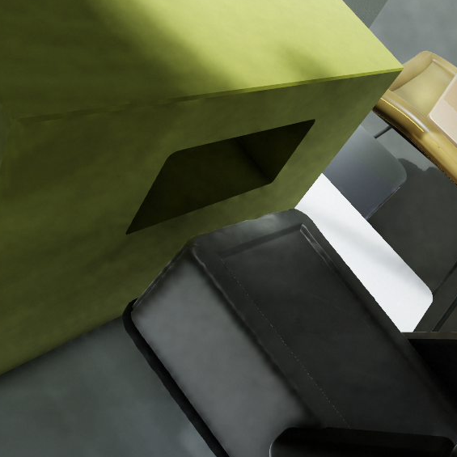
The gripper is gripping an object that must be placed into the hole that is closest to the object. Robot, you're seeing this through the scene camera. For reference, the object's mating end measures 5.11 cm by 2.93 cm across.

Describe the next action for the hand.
Turn the object 12° counterclockwise, as seen from its tail end. Shift the object 16 mm right and 8 mm to the near side. Then push it straight in.
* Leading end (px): [215, 249]
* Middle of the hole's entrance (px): [230, 171]
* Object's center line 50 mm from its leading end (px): [331, 399]
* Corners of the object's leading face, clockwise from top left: [182, 233], [292, 202], [238, 260], [119, 306]
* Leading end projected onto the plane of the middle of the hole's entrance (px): [187, 214]
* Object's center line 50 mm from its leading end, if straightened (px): [333, 398]
